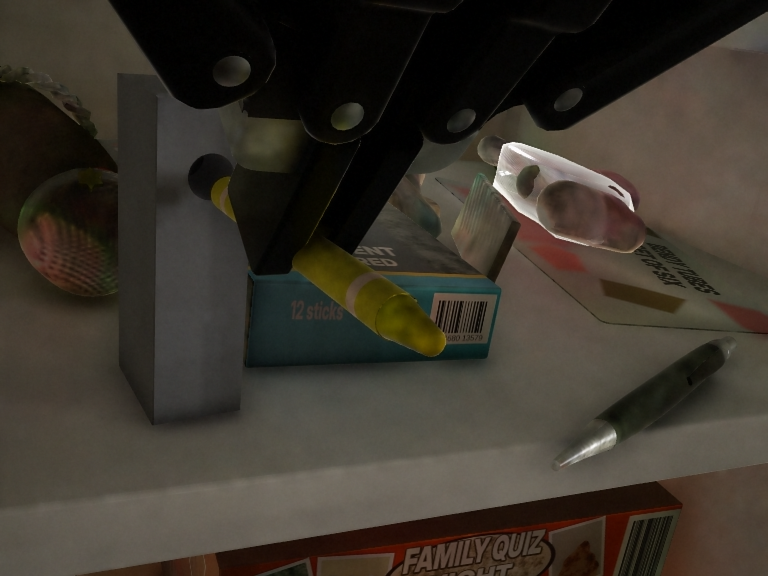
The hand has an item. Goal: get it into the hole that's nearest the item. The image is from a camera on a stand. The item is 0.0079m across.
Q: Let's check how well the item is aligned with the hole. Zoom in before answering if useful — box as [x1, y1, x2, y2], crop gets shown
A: [140, 120, 250, 230]
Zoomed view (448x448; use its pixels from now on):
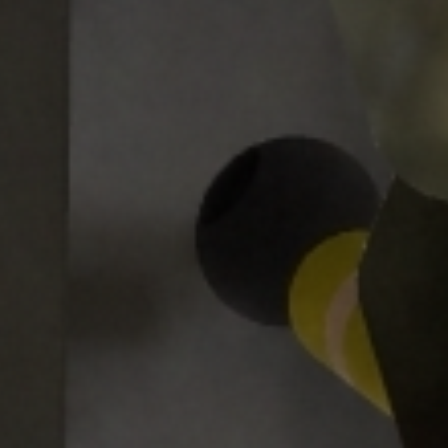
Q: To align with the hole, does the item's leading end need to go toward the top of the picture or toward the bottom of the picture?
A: Up
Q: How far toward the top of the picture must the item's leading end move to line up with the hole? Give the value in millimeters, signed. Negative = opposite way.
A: 1.7
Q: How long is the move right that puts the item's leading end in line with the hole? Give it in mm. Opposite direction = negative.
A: -0.6
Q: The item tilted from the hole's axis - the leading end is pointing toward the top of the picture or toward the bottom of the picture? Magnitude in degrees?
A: 0°
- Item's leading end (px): [345, 290]
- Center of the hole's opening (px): [291, 232]
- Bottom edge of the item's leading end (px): [351, 354]
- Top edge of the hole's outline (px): [282, 136]
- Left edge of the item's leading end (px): [281, 301]
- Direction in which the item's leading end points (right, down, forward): [-0.51, -0.35, 0.79]
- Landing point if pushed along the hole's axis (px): [304, 260]
